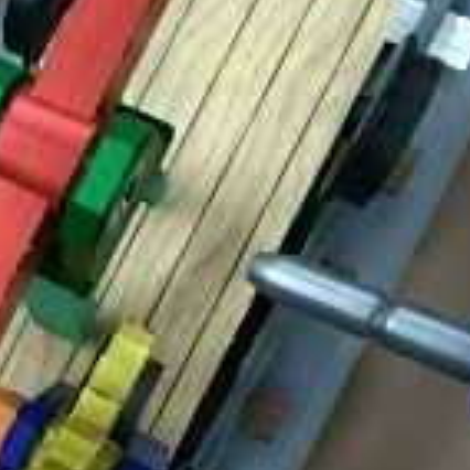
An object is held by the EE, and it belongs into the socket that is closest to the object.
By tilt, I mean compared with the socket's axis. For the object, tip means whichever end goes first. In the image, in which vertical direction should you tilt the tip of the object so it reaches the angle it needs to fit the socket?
Up
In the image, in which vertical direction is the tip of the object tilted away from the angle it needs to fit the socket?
Down
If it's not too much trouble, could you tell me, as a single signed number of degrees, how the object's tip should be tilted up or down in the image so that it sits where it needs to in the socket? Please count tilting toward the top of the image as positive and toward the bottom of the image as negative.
+3.2°
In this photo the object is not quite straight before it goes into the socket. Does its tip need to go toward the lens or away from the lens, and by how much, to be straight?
Toward the lens, 13.5°
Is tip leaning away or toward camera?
away
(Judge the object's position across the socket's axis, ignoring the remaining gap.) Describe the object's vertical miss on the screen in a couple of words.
Too far down
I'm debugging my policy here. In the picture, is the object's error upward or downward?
Downward
